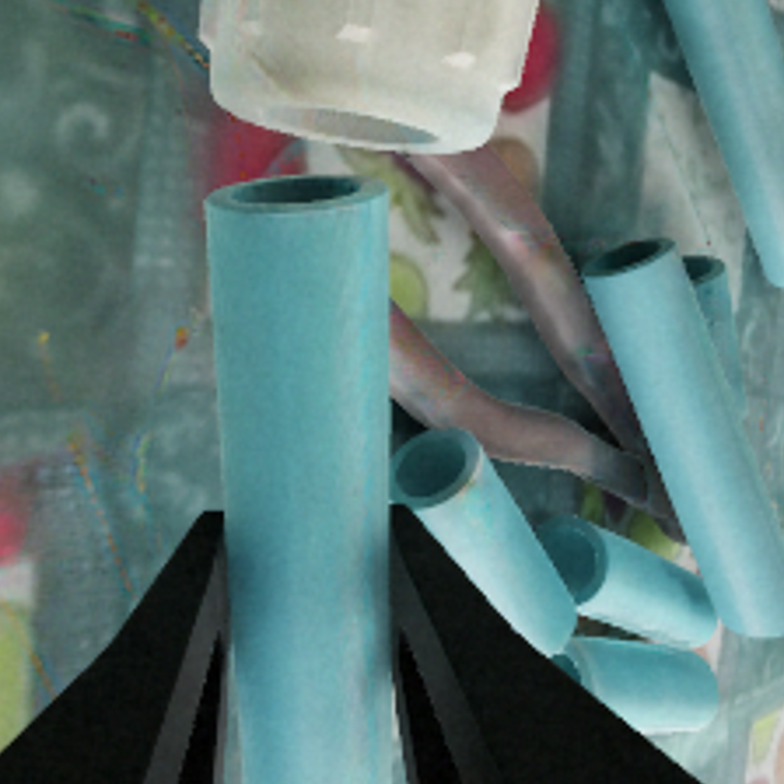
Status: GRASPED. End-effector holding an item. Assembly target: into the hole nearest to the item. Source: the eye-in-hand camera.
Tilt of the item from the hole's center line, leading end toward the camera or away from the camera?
toward
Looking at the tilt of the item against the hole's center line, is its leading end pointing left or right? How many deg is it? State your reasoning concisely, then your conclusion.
Leading end at (296, 184)
50 mm back along its center line: (307, 564)
If it were straight, that would be at (227, 608)
The difference has a component of 73.8 px right
At about 8.06 px/mm, that's 73.8 / 8.06 = 9.2 mm
Its rear end leans asin(9.2 / 50) = 11° that way, so its leading end points left
=> left, 11 degrees
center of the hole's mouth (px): (348, 127)
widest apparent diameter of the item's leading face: 184 px
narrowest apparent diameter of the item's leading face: 28 px
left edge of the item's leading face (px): (204, 186)
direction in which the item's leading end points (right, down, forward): [-0.03, -0.96, -0.28]
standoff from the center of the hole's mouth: 8.6 mm
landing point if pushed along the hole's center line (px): (308, 108)
